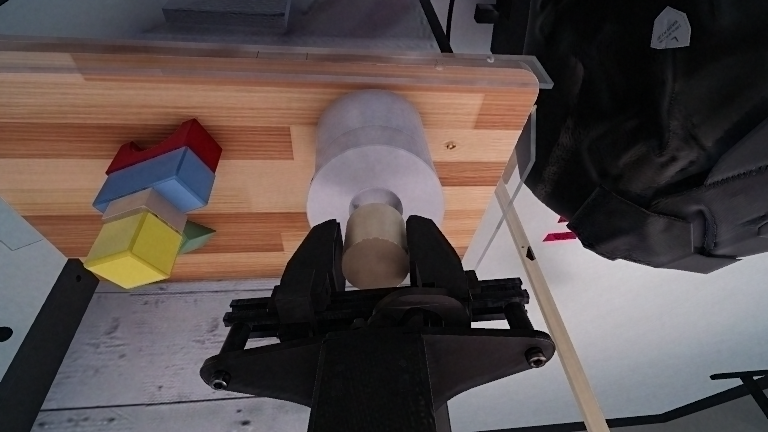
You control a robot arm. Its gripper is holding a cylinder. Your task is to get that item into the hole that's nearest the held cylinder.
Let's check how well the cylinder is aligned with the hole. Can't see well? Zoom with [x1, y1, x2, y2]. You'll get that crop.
[300, 130, 500, 330]
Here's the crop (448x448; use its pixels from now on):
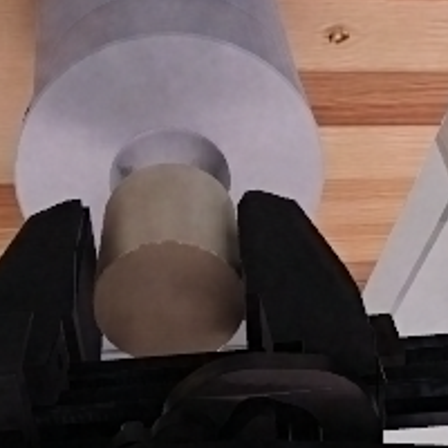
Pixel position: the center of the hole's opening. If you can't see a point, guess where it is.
(169, 182)
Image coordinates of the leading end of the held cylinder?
(170, 220)
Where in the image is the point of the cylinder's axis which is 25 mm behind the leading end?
(169, 291)
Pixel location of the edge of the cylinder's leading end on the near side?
(169, 161)
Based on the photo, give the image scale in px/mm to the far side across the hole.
3.5
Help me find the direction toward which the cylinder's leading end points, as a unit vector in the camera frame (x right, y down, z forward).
[-0.02, -0.49, 0.87]
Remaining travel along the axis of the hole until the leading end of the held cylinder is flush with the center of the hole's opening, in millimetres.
30.7 mm
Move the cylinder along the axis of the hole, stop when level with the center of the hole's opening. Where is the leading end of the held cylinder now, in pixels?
(169, 153)
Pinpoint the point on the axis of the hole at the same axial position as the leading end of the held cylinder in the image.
(170, 252)
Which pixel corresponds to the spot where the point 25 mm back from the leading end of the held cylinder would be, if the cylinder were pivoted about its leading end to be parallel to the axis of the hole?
(171, 292)
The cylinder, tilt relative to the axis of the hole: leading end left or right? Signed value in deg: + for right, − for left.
1
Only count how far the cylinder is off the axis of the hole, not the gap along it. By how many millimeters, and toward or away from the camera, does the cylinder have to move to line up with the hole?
8.0 mm away from the camera.
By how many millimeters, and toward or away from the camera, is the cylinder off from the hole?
8.0 mm toward the camera.
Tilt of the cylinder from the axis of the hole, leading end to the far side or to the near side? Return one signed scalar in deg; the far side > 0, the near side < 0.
1
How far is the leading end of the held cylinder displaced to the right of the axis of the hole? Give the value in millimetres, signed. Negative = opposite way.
-0.1
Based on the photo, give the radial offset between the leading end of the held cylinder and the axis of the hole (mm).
8.0 mm
